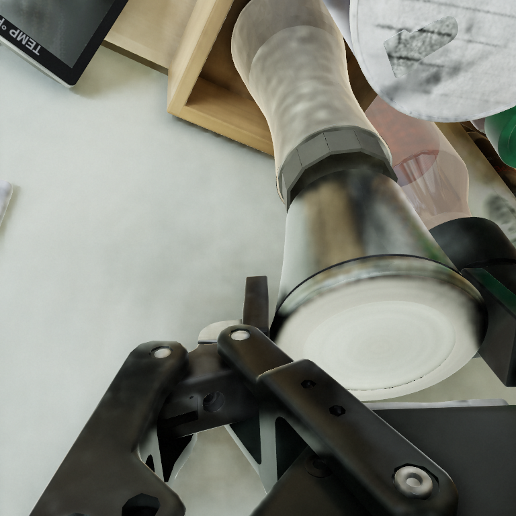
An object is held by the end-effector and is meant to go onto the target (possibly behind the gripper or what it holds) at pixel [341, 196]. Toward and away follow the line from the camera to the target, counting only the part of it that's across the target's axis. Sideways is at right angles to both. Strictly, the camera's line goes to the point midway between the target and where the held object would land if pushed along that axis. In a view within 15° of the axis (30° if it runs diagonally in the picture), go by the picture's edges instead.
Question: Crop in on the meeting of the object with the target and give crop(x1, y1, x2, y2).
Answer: crop(160, 90, 470, 400)
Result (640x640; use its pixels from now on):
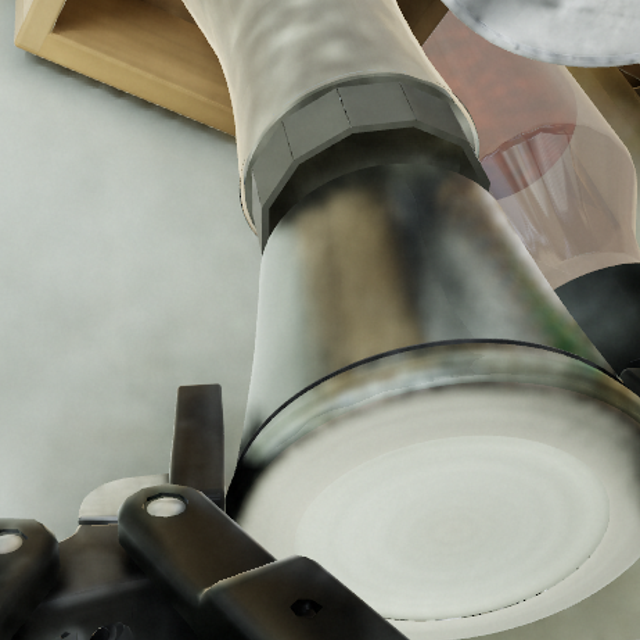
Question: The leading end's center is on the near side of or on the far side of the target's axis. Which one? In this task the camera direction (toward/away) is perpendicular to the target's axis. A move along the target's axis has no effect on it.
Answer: Far side
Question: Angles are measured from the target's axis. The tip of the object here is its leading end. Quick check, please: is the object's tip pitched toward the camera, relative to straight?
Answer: No
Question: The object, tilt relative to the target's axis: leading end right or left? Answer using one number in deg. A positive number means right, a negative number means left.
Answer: 4
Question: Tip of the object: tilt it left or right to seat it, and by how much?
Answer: Left by 4°
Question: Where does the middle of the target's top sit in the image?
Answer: [374, 219]
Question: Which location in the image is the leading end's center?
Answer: [385, 269]
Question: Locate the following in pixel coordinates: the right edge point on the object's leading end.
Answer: [511, 229]
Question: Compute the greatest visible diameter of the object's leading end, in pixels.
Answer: 257 px
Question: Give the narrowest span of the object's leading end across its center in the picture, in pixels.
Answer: 192 px
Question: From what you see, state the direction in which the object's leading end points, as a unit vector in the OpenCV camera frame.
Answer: [-0.02, -0.69, 0.72]
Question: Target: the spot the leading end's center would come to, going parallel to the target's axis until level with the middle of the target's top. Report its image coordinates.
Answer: [378, 250]
